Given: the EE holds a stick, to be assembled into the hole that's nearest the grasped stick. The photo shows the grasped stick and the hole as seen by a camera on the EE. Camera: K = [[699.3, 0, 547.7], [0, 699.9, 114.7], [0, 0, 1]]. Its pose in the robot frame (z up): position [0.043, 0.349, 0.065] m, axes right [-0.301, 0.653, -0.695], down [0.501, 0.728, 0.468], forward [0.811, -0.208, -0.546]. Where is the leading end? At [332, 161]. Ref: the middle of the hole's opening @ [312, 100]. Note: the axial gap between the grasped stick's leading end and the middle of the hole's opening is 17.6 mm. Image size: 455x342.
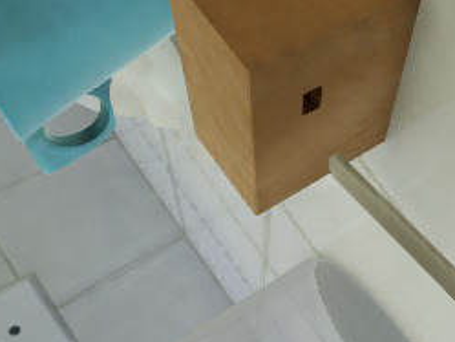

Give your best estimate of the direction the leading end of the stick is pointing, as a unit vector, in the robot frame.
[0.23, -0.97, 0.03]
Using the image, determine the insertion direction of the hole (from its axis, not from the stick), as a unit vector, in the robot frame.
[0.00, -1.00, 0.00]
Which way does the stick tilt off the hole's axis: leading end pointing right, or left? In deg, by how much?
left, 6°
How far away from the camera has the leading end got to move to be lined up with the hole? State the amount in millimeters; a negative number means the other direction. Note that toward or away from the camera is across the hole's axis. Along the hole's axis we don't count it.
15.2
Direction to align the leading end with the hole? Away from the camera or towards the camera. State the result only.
away
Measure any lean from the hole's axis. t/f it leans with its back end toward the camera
true
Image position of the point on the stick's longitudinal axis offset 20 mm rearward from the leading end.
[413, 241]
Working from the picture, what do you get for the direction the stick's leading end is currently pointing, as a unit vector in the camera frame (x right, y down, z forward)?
[-0.72, -0.58, 0.38]
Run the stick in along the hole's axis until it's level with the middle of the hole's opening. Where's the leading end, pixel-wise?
[270, 82]
